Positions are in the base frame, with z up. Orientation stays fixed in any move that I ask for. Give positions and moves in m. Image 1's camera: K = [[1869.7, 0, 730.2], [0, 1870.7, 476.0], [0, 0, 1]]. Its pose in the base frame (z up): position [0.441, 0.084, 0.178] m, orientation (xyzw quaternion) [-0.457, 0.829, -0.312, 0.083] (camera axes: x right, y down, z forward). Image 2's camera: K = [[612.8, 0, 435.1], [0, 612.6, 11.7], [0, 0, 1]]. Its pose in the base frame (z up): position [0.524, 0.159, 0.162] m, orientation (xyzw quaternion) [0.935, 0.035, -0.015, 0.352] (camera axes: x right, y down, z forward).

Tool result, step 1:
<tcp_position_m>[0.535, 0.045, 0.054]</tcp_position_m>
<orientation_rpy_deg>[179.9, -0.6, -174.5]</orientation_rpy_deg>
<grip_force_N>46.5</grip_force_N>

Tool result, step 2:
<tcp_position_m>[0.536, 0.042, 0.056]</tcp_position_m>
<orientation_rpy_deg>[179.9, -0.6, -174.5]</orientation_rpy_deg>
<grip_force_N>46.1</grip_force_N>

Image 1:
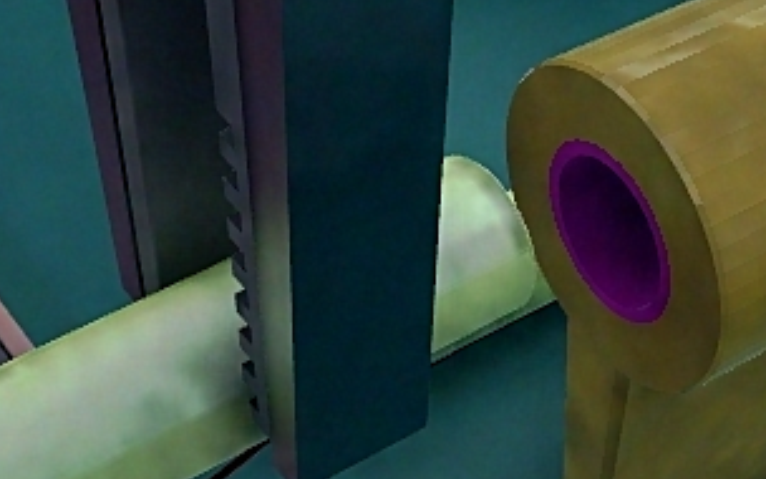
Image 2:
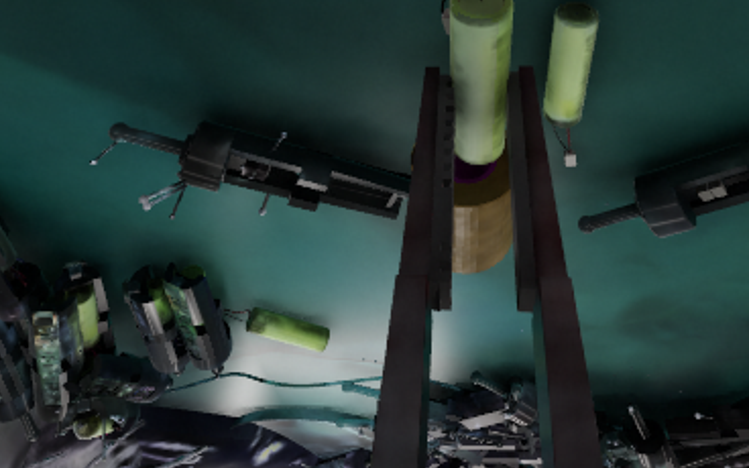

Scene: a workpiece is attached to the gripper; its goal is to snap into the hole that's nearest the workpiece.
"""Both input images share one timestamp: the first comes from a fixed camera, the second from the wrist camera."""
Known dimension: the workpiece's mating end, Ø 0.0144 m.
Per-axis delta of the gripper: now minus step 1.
[0.001, -0.003, 0.002]
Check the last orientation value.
[179.9, -0.6, -174.5]
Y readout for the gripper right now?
0.042 m
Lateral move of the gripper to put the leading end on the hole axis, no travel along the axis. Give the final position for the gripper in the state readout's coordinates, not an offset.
[0.533, 0.042, 0.052]
